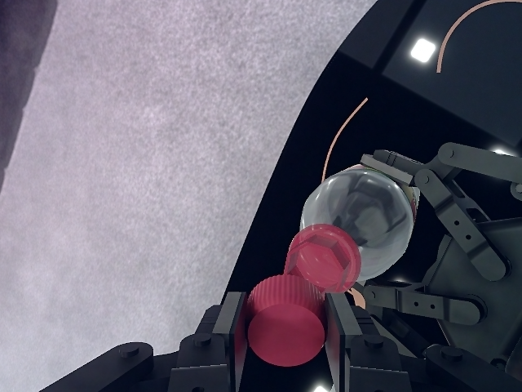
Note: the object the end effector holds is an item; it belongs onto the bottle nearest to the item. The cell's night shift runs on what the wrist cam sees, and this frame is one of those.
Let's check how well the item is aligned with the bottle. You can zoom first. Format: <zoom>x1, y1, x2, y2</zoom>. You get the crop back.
<zoom>190, 182, 400, 392</zoom>
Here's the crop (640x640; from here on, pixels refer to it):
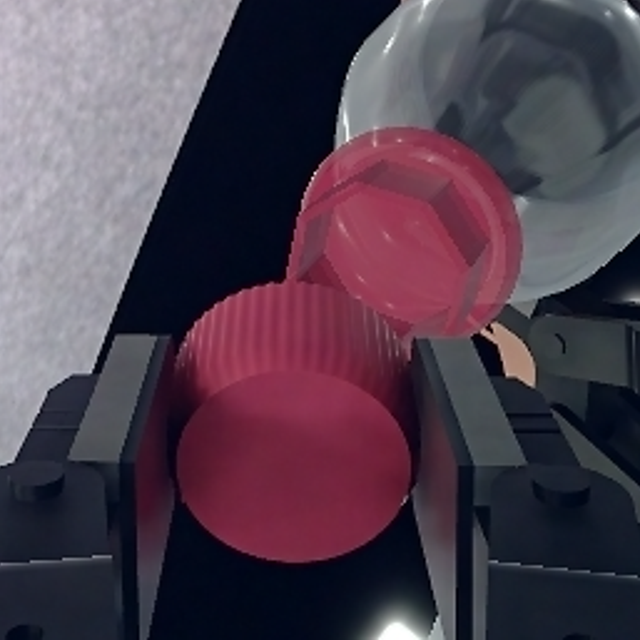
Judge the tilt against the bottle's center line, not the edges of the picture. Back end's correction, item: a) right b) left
b
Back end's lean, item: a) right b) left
a
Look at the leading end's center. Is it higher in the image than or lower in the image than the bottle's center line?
lower
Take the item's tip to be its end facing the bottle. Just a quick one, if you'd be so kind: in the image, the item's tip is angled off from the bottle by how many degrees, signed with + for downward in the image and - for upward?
-11°
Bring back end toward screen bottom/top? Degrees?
Toward screen top, 11°
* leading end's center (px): (292, 385)
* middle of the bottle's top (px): (375, 275)
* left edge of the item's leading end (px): (173, 389)
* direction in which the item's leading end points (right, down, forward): [0.05, -0.35, 0.94]
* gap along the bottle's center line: 0.9 cm
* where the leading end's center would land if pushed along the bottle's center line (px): (313, 359)
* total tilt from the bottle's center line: 23°
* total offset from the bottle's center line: 1.5 cm
